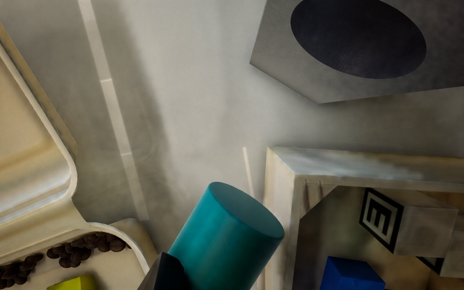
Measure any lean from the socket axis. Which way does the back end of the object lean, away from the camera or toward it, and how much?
Toward the camera, 4.6 degrees.
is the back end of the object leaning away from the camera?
no
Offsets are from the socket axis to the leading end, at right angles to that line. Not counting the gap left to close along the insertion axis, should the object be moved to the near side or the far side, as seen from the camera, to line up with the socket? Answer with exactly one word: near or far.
near
